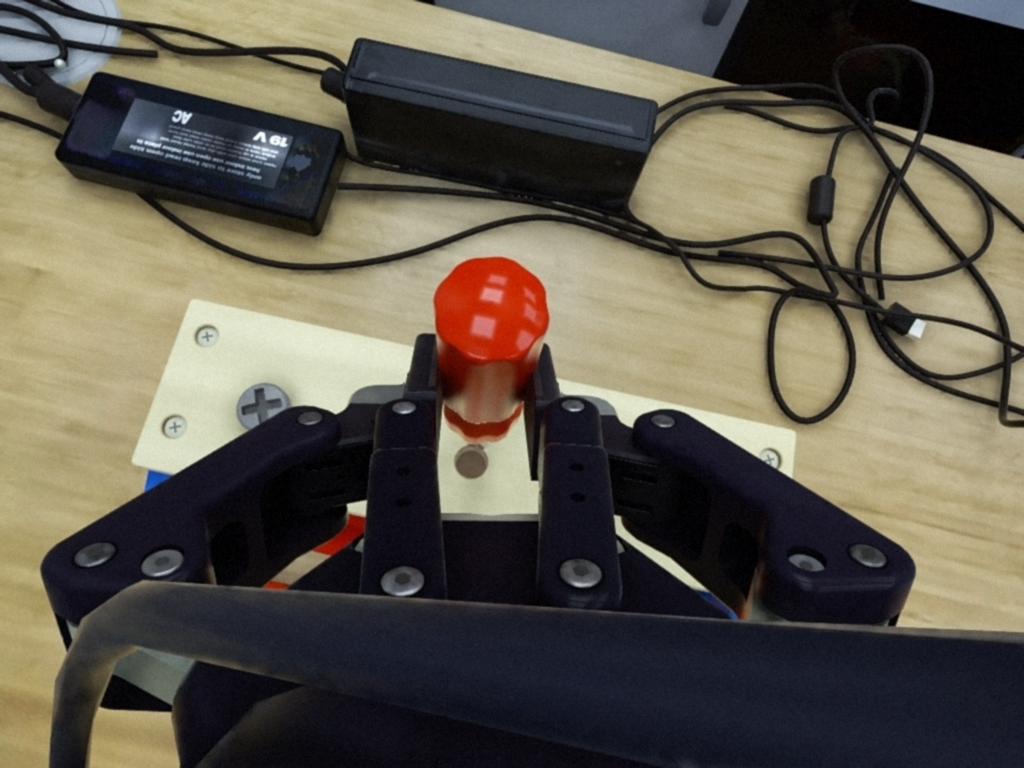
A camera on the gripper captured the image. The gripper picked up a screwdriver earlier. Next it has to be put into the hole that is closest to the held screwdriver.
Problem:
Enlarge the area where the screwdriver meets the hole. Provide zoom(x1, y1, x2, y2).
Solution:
zoom(410, 400, 540, 530)
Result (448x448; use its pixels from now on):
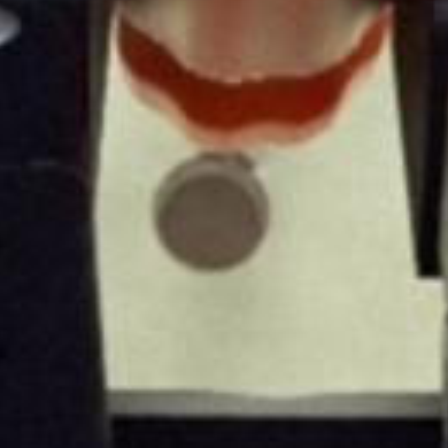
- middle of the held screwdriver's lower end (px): (234, 146)
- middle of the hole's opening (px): (210, 213)
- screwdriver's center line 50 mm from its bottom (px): (246, 27)
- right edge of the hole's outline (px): (265, 214)
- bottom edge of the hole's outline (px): (209, 267)
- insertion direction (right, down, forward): [-0.07, 0.28, 0.96]
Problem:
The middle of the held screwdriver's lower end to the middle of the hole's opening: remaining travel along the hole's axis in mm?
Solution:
Can't tell exactly from nearly end-on: roughly 0 to 24 mm. A look from the side would help.
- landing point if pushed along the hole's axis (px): (233, 150)
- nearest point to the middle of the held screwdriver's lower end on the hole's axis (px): (210, 209)
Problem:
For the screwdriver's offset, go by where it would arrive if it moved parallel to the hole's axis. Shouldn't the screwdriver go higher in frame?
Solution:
No
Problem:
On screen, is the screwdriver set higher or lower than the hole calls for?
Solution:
higher
